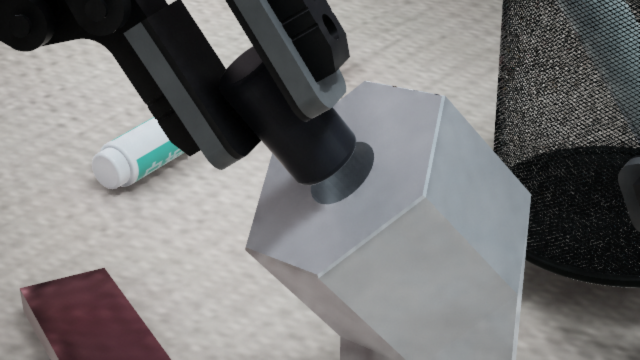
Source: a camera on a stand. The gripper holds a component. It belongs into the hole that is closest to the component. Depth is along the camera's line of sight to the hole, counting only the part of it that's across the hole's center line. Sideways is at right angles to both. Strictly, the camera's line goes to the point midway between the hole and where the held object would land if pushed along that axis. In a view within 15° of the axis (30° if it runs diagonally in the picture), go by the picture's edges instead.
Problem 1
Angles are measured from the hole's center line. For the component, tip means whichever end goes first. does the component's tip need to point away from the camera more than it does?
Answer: yes

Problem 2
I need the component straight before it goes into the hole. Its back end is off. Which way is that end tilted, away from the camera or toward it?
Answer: Away from the camera.
